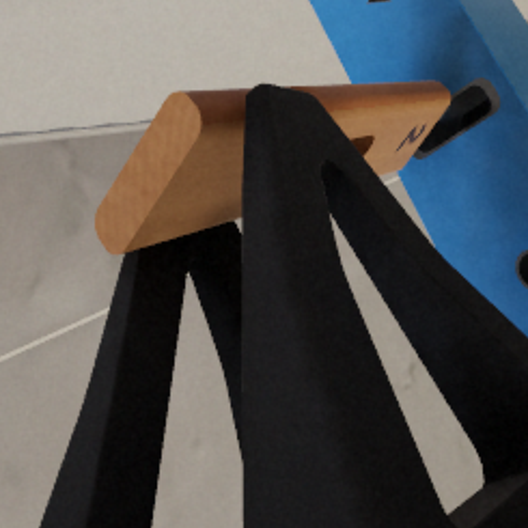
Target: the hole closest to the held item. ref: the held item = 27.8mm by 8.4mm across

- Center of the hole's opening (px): [449, 119]
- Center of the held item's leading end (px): [414, 126]
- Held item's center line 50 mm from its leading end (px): [308, 145]
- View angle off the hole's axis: 26°
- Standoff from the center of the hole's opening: 21.7 mm
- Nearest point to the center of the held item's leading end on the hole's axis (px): [414, 126]
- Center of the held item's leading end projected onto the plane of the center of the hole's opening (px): [449, 118]
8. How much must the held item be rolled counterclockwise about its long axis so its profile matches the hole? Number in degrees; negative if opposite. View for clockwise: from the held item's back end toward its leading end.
-19
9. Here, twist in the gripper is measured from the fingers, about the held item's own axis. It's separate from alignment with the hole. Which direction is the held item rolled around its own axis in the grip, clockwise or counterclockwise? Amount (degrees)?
Counterclockwise, 21°
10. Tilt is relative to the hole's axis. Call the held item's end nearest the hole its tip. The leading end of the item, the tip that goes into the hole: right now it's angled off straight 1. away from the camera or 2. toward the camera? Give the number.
1
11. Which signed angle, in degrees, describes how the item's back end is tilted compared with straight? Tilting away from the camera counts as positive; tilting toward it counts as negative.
-4°
